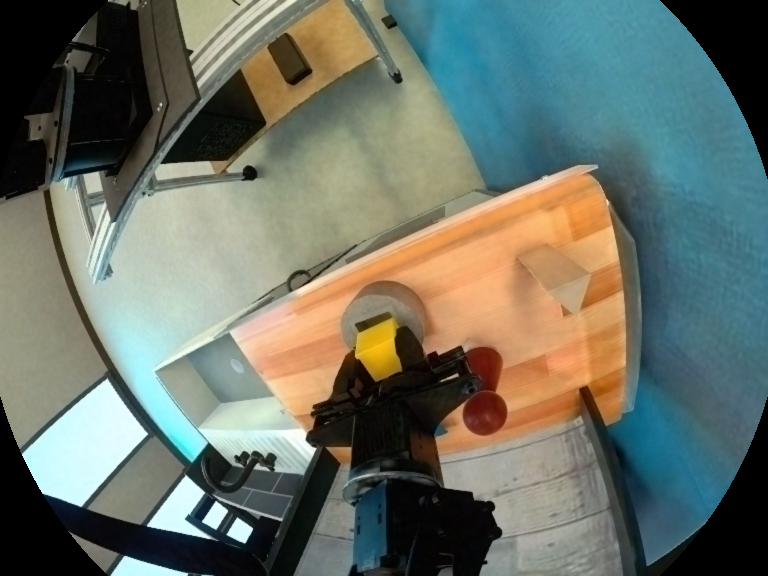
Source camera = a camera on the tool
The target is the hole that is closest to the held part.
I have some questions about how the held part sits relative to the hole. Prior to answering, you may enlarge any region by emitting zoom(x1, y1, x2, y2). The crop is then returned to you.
zoom(310, 260, 440, 390)
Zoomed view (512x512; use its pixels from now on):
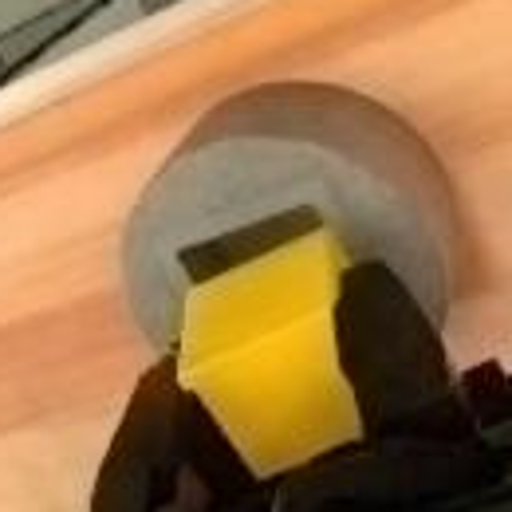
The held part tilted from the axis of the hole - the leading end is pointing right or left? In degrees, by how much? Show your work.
Leading end at x=293, y=316
20 mm back along its center line: x=294, y=377
If it were straight, that would be at x=268, y=378
The difference has a component of 24.4 px right
At about 5.82 px/mm, that's 24.4 / 5.82 = 4.2 mm
Its back end leans asin(4.2 / 20) = 12° that way, so its leading end points left
So: left, 12°
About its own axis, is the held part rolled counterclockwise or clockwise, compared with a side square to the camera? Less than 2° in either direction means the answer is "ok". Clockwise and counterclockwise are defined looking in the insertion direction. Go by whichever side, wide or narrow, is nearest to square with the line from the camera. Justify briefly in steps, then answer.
Across its leading end, its midline runs from x=224, y=347 to x=364, y=284
Square to the camera, that would run from x=214, y=318 to x=372, y=314
So it's rolled about 26° counterclockwise
So: counterclockwise
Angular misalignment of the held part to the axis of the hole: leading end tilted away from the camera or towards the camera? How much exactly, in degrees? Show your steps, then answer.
Leading end at x=293, y=316
20 mm back along its center line: x=294, y=377
If it were straight, that would be at x=268, y=378
The difference has a component of 8.7 px towards the camera
At about 4.53 px/mm, that's 8.7 / 4.53 = 1.9 mm
Its back end leans asin(1.9 / 20) = 5° that way, so its leading end points away from the camera
So: away, 5°
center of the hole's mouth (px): x=277, y=292
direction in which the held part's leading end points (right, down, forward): [-0.01, -0.36, 0.93]
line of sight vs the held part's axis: 32°
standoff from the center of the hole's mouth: 5.0 mm
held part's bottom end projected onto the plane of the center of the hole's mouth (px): x=299, y=302
